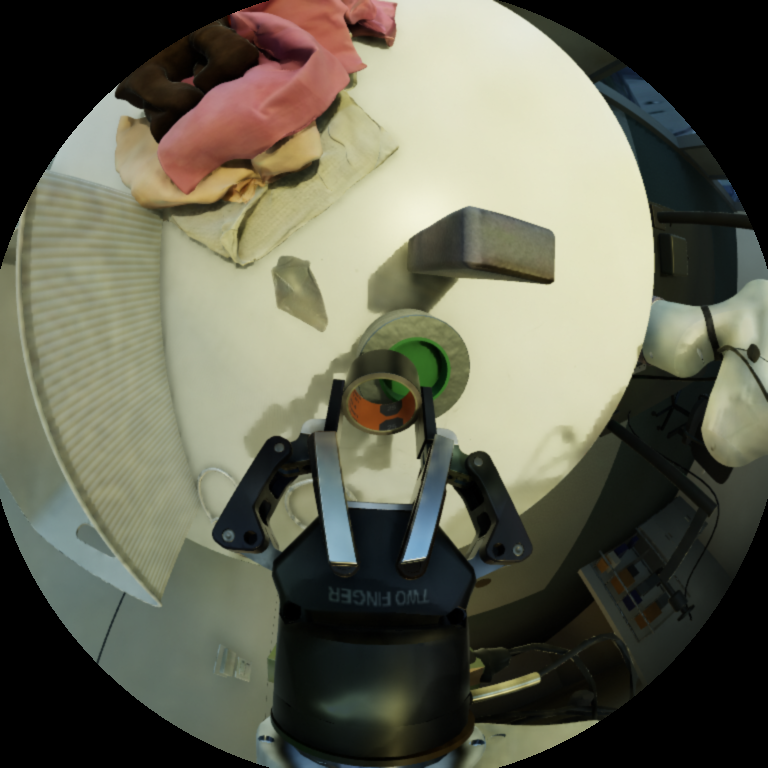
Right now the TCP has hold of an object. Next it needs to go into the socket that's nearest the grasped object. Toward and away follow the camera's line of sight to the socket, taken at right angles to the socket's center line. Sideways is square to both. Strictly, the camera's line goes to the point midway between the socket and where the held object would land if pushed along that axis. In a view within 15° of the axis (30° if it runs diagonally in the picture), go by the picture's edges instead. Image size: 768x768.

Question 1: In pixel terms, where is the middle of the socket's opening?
[415, 373]
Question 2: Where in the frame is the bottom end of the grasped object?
[382, 381]
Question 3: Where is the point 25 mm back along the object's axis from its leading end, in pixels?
[381, 406]
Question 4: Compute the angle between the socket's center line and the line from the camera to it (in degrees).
23 degrees
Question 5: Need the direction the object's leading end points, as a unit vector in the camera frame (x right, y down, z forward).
[0.01, -0.58, 0.81]
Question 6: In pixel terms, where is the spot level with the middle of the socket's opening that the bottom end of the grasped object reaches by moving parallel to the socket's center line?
[378, 366]
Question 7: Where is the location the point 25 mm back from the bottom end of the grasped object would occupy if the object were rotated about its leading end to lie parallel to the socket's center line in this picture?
[386, 397]
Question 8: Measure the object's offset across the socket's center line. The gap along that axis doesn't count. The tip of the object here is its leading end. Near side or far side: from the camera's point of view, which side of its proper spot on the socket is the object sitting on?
Near side
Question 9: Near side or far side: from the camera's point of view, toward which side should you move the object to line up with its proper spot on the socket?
Far side
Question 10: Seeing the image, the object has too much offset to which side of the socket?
The left
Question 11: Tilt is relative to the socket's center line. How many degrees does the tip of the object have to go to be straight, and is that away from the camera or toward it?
10°, away from the camera
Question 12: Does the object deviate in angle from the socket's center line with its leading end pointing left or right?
right
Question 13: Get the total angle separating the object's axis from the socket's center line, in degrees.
15 degrees
